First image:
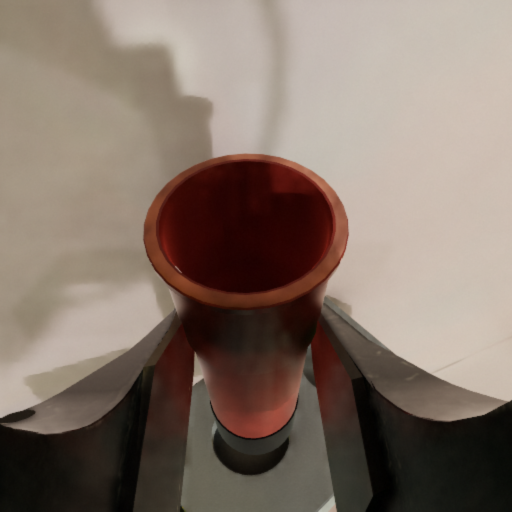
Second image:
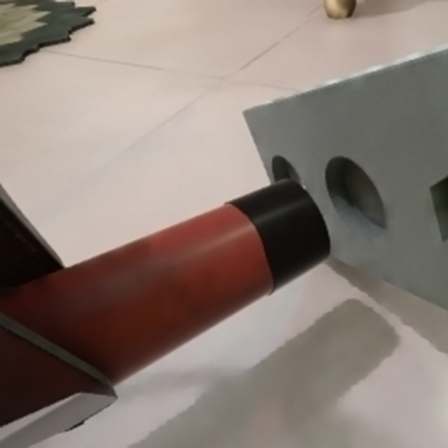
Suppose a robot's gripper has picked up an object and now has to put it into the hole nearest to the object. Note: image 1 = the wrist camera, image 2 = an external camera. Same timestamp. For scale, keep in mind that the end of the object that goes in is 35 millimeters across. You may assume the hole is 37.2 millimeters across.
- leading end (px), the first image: (254, 413)
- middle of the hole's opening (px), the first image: (250, 434)
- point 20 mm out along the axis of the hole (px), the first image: (249, 416)
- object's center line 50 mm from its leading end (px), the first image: (252, 365)
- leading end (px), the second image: (302, 221)
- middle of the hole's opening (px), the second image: (353, 199)
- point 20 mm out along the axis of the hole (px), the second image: (312, 222)
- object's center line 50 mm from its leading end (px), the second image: (173, 285)
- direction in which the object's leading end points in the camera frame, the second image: [0.80, -0.40, 0.44]
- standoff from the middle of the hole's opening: 22.9 mm
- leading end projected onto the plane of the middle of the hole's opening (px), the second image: (349, 195)
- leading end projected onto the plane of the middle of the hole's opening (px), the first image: (255, 433)
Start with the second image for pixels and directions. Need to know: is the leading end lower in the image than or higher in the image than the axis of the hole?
higher
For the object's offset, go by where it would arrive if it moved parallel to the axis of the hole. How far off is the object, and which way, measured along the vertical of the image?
2.2 mm toward the top
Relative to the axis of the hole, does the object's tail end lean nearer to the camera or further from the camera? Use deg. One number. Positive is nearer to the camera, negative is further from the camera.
+4
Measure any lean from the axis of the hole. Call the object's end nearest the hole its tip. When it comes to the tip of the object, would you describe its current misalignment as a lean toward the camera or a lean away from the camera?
Away
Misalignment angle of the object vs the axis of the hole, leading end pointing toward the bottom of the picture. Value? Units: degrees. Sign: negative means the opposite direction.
+2
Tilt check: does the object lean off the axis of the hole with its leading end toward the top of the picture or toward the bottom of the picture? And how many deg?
down, 2°
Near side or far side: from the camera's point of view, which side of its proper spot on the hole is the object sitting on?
Far side
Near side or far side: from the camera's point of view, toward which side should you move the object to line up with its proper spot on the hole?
Near side
